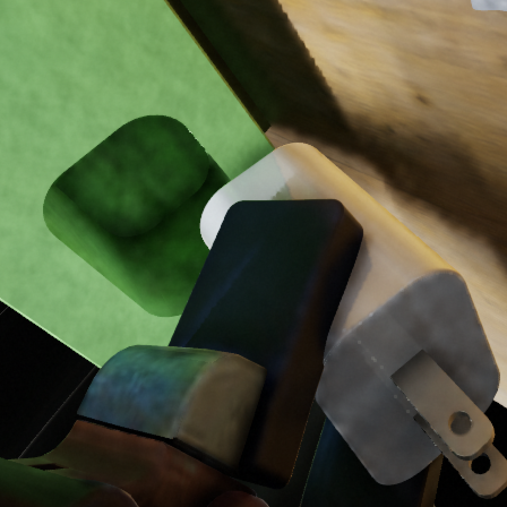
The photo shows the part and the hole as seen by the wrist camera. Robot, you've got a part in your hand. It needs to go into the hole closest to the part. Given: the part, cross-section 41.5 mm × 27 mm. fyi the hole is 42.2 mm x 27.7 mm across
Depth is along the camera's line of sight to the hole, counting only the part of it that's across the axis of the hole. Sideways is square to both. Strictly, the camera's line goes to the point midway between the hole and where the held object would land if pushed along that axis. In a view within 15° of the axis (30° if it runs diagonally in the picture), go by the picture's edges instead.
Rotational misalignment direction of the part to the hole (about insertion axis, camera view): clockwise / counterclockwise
clockwise

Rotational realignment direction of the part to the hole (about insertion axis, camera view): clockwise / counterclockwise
counterclockwise

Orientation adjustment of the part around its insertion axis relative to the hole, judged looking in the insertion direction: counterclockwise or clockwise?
counterclockwise

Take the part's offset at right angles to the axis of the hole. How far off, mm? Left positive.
-16.4 mm

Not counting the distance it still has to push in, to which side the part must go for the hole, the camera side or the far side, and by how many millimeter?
To the camera side, 19.4 mm.

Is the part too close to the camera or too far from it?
Too far

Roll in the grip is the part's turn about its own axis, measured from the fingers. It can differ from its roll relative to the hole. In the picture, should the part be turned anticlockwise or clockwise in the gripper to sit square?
anticlockwise
